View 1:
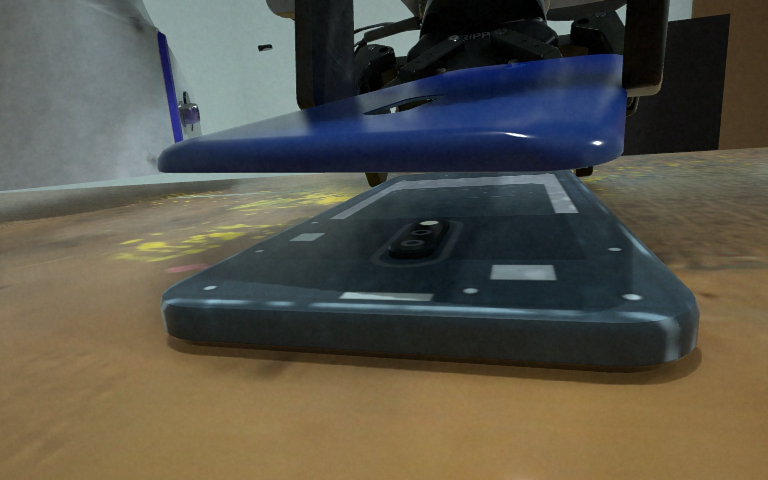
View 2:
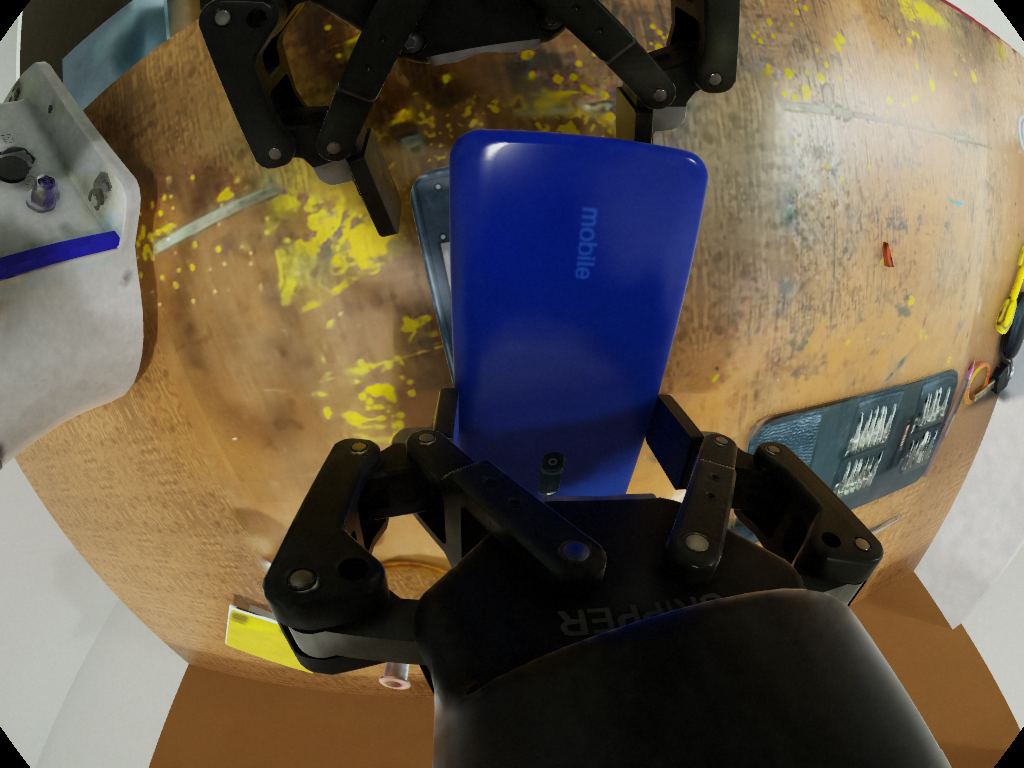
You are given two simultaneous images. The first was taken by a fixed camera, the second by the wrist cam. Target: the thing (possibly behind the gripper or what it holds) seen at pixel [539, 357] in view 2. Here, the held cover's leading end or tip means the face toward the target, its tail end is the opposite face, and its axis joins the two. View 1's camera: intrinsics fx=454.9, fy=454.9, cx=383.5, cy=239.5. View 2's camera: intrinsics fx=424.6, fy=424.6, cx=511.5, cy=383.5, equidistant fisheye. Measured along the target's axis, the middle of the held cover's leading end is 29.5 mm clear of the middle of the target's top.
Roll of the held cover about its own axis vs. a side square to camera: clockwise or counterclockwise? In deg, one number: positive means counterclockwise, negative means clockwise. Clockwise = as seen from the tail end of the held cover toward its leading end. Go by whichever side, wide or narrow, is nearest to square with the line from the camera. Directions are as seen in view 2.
-18
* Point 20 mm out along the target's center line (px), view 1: (451, 133)
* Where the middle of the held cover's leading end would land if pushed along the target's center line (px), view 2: (553, 345)
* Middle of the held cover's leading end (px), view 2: (562, 376)
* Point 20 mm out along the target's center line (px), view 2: (543, 378)

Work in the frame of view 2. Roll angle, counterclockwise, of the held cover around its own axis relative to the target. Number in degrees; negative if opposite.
-11

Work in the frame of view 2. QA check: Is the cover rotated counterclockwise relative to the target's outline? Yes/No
No

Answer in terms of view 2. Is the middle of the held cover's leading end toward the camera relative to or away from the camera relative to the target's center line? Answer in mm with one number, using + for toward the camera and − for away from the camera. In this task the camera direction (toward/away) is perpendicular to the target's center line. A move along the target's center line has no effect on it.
+3.9

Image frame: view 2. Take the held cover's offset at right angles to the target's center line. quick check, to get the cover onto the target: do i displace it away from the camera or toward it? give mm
away from the camera, 3.9 mm

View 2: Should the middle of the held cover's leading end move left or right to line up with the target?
Left

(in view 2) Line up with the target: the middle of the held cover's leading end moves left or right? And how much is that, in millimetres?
Left, 7.2 mm
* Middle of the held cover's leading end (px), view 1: (475, 97)
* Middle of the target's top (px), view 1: (455, 200)
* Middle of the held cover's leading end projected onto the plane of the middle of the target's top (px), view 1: (479, 197)
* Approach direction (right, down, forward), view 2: [-0.02, -0.46, 0.89]

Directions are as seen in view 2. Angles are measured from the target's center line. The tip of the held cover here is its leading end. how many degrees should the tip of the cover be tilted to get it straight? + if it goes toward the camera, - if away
-8°
